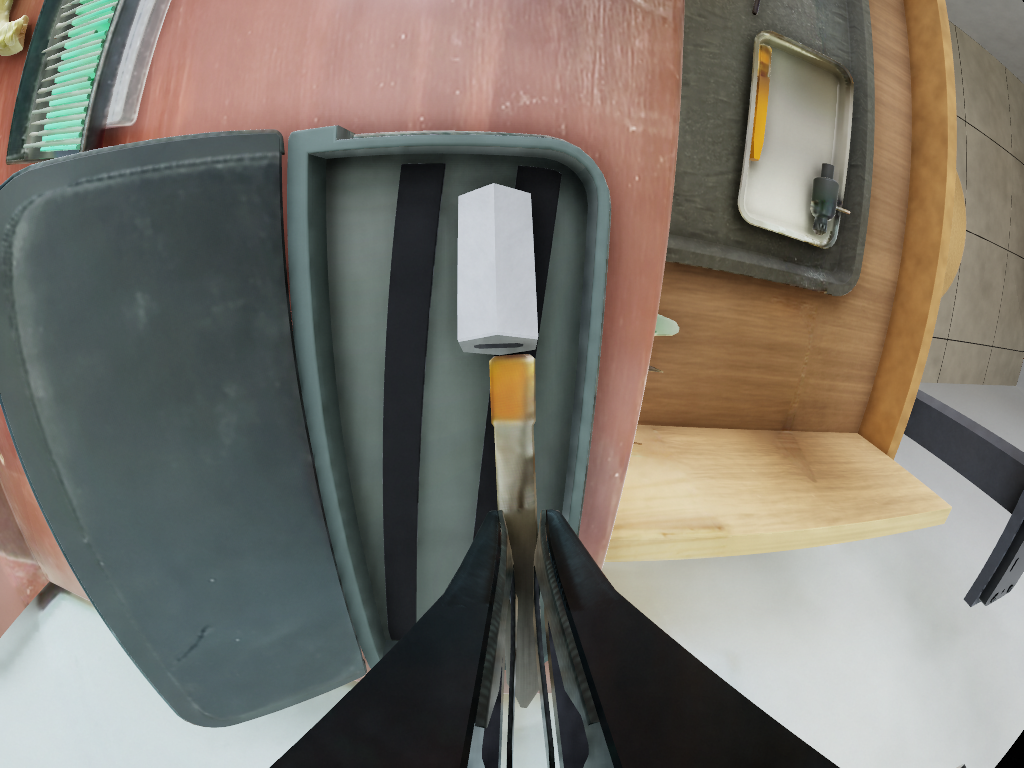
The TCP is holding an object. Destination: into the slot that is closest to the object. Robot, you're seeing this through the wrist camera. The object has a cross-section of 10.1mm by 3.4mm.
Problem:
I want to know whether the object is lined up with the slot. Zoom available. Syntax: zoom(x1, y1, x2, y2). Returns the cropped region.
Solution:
zoom(400, 280, 620, 500)
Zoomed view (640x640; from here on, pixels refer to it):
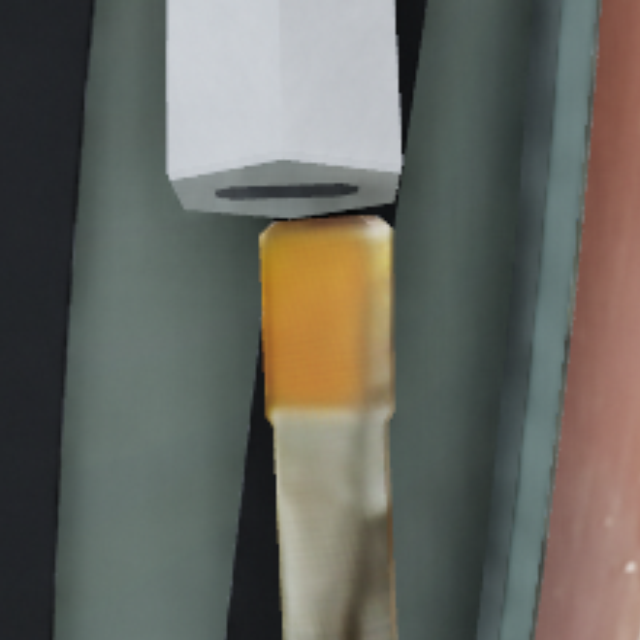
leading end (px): (325, 220)
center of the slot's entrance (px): (286, 191)
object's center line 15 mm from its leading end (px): (333, 419)
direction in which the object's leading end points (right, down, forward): [-0.04, -1.00, 0.05]
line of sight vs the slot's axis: 77 deg
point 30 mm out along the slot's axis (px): (298, 593)
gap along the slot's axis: 2.2 mm
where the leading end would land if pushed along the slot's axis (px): (325, 192)
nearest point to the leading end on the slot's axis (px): (287, 220)

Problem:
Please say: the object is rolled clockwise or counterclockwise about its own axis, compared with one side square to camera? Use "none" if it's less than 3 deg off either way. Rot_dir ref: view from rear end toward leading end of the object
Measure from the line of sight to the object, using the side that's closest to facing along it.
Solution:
counterclockwise

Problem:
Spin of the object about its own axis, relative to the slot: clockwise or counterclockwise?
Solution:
counterclockwise

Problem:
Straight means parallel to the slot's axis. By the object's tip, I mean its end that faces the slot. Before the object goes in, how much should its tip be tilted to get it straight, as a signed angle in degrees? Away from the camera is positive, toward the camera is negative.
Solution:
+6°
